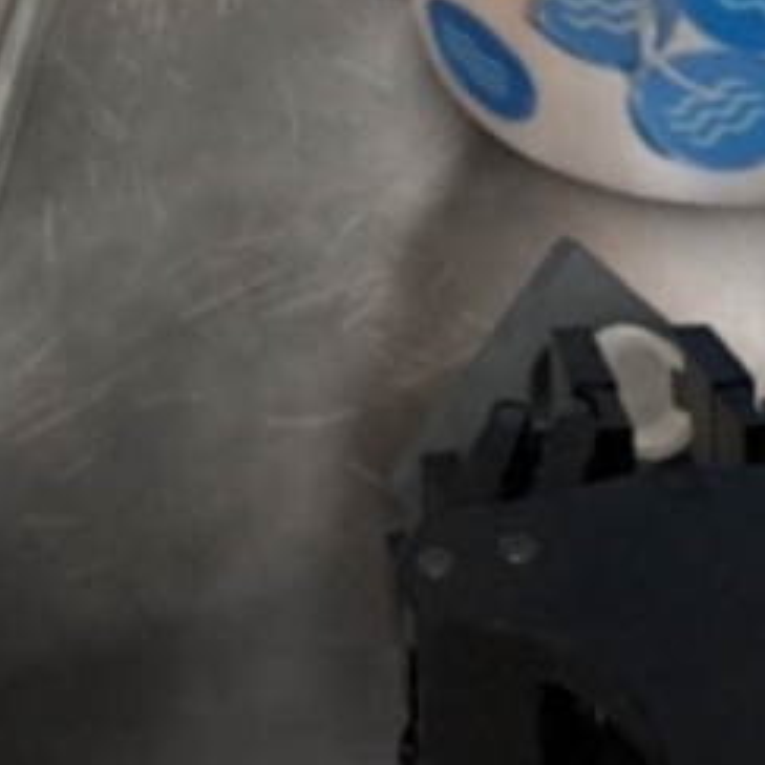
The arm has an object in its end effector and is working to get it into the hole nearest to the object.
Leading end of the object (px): [626, 380]
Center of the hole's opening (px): [577, 390]
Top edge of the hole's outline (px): [574, 335]
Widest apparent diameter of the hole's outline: 111 px
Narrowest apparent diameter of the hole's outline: 96 px
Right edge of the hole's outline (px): [626, 390]
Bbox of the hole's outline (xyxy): [528, 335, 626, 446]
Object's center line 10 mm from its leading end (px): [640, 391]
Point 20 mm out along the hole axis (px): [601, 414]
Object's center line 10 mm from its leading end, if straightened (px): [641, 392]
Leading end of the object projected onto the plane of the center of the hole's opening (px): [608, 366]
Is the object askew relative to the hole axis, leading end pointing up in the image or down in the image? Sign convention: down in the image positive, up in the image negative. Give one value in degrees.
1
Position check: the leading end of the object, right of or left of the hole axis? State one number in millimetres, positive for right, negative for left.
6.4
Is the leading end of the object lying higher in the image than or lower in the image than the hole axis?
Higher
